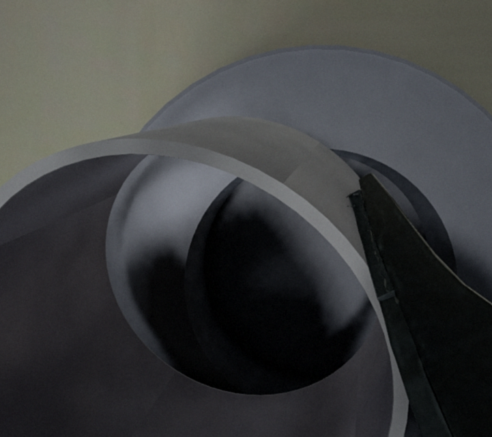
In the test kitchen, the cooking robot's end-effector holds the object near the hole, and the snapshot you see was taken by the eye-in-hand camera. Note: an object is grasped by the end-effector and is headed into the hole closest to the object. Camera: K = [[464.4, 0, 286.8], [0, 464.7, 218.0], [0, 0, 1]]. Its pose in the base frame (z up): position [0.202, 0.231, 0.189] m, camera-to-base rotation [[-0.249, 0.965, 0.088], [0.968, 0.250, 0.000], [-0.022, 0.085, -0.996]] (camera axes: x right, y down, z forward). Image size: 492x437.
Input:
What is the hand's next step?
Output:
Swing the object's back end 9° right and 11° up in the image, pivoting on its leading end. Move the object 22.2 mm right and 7.4 mm down in the image. Then push it straight in.

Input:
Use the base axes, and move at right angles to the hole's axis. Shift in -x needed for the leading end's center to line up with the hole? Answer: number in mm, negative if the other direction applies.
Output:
-1.7

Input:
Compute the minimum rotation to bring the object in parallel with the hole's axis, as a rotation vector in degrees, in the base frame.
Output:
[-6, -13, 0]

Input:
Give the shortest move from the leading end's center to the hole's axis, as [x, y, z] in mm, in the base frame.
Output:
[1.7, 23.4, 0.0]

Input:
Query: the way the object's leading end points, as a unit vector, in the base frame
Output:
[-0.22, 0.10, -0.97]
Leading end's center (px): (238, 271)
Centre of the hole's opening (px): (320, 286)
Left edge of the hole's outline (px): (184, 285)
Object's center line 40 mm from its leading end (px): (179, 355)
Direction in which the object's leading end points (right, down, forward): [0.17, -0.28, 0.95]
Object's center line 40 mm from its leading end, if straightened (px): (210, 315)
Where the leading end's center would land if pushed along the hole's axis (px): (245, 261)
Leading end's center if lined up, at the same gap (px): (322, 299)
